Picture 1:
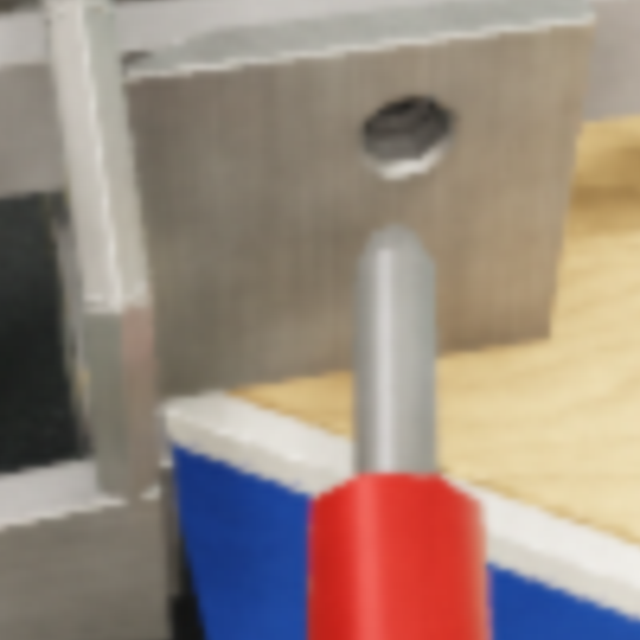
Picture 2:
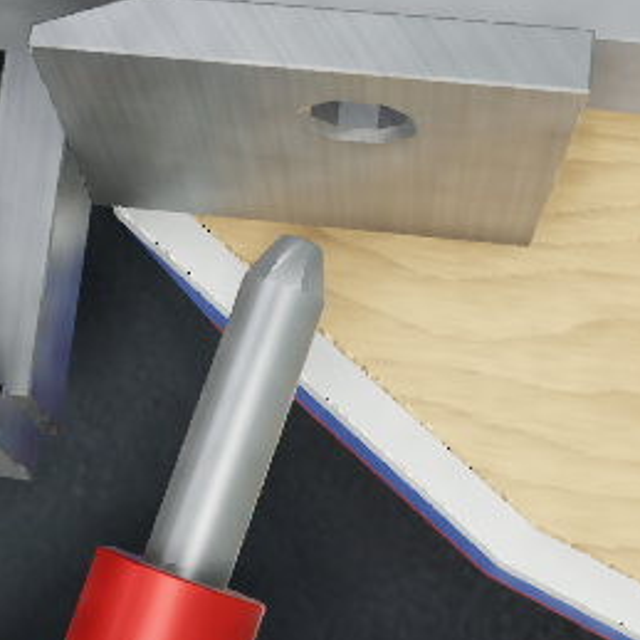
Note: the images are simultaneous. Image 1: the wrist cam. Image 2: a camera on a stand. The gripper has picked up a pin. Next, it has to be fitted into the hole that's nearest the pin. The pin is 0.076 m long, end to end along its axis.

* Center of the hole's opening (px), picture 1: (407, 136)
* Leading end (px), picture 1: (394, 236)
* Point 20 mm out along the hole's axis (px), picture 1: (455, 269)
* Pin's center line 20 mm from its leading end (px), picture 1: (395, 397)
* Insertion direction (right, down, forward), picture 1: [-0.23, -0.67, 0.71]
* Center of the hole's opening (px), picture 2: (358, 121)
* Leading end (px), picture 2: (302, 241)
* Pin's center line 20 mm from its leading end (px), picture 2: (231, 439)
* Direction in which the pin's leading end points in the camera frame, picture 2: [0.34, -0.93, 0.12]
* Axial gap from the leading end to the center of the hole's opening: 0.0114 m
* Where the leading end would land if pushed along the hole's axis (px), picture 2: (315, 128)
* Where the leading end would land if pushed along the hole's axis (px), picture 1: (369, 162)
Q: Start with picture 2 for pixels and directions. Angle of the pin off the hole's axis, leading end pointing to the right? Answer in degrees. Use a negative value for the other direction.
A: 13
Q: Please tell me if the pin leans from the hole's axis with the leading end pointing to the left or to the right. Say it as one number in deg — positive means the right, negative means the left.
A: 13
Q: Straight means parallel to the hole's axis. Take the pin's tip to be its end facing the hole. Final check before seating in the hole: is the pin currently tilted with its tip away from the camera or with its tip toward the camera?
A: It is tilted with its tip 6° toward the camera.
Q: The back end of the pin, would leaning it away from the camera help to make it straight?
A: No
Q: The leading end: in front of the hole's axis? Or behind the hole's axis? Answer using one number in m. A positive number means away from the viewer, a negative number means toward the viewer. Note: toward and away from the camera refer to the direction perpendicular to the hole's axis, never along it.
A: 0.0033
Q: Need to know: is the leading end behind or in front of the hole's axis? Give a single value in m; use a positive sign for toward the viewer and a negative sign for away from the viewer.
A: -0.0033
